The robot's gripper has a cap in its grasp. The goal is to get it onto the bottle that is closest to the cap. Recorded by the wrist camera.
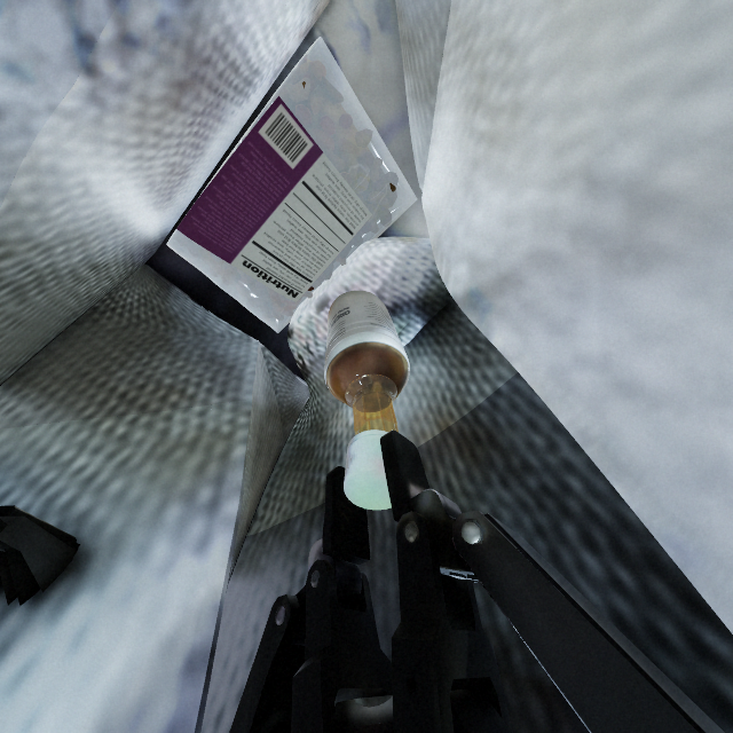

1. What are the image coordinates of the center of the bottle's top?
(376, 432)
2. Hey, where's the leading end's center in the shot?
(374, 450)
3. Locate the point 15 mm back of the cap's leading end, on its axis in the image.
(375, 474)
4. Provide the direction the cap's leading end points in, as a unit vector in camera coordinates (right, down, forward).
[0.00, -0.50, 0.87]
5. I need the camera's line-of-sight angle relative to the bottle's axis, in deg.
51.0
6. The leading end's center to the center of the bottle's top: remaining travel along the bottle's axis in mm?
8.4 mm
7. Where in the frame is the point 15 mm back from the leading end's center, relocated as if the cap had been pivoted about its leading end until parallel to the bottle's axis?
(378, 476)
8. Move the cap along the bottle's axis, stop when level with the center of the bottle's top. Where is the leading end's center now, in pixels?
(373, 437)
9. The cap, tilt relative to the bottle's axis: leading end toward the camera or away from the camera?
Away
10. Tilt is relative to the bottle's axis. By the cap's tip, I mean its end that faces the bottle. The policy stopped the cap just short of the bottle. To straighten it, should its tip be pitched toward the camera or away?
Its tip should be pitched toward the camera.
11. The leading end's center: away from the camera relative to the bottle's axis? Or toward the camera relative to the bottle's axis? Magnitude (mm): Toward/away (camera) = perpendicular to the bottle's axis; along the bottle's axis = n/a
3.8 mm away
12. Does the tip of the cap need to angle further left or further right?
Further left
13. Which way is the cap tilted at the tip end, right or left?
Right
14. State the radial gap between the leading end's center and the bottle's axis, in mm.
4.5
